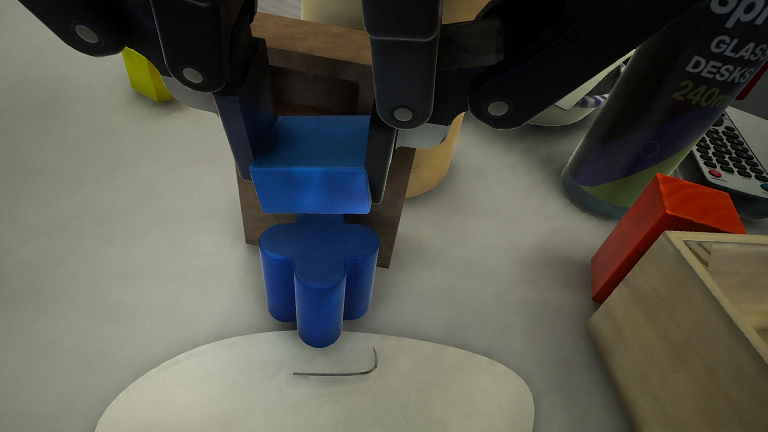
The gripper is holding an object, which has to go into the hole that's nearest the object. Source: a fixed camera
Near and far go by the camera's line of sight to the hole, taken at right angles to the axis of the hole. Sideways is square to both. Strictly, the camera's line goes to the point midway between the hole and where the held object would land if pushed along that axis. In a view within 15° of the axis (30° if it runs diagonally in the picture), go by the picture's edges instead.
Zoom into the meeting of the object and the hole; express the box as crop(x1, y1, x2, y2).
crop(190, 0, 530, 340)
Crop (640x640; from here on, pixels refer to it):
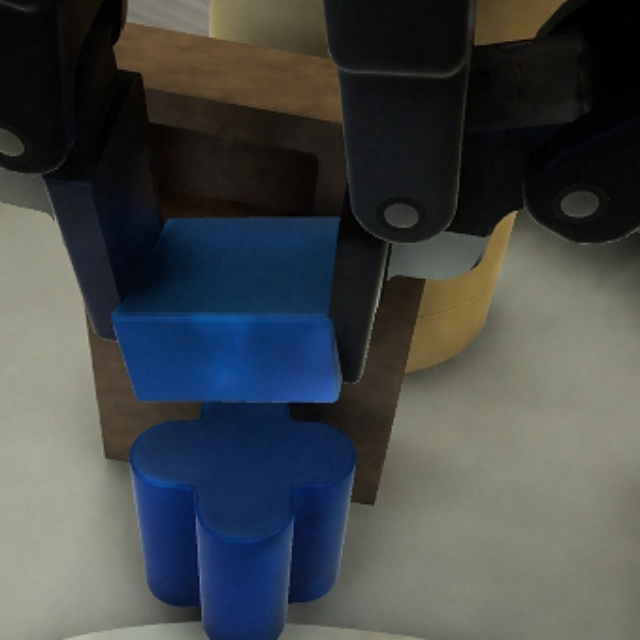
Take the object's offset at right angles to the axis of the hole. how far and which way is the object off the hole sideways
13.3 mm right
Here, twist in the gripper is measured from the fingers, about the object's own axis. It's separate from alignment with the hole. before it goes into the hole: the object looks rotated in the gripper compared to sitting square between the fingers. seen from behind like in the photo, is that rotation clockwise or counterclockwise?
counterclockwise
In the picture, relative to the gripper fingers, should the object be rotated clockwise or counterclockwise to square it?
It should be rotated clockwise.
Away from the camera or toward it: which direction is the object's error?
Away from the camera.
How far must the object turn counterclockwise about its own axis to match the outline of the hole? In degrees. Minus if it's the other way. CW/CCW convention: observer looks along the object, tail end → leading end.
-11
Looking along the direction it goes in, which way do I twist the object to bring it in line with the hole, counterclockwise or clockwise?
Twist it 11° clockwise.
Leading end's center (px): [265, 257]
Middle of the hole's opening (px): [213, 189]
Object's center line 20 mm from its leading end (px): [242, 324]
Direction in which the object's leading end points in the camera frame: [0.09, -0.67, 0.73]
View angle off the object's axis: 34°
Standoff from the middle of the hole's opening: 9.6 mm
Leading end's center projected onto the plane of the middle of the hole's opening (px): [276, 230]
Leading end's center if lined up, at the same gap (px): [199, 214]
